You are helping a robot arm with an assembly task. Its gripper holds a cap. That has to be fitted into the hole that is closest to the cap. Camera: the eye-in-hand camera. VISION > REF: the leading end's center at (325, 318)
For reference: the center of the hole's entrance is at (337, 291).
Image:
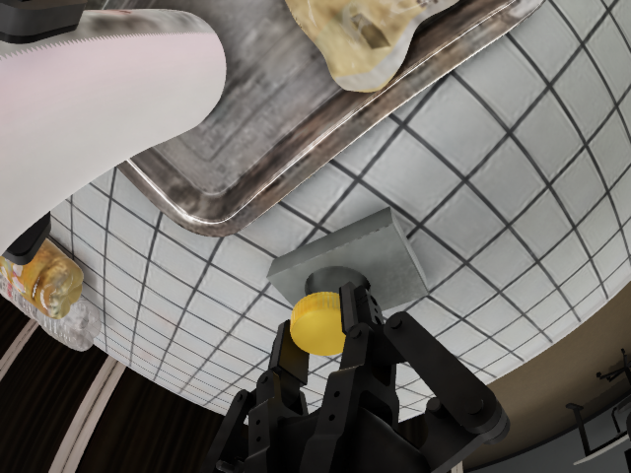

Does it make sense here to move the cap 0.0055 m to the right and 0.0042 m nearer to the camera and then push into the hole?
Not yet. Tilt the cap's rear end 6° to the left and 9° further from the camera, pivoting on its leading end. Then make that move, and guide it straight in.

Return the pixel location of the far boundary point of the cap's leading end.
(323, 341)

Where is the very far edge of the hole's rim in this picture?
(334, 312)

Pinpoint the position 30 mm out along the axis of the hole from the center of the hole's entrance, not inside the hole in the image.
(333, 329)

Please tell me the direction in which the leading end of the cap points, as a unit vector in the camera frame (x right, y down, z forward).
[0.02, -0.44, 0.90]

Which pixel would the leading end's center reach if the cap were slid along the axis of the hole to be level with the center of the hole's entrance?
(328, 295)

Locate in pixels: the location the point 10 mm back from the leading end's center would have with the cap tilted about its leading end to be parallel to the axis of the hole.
(323, 331)
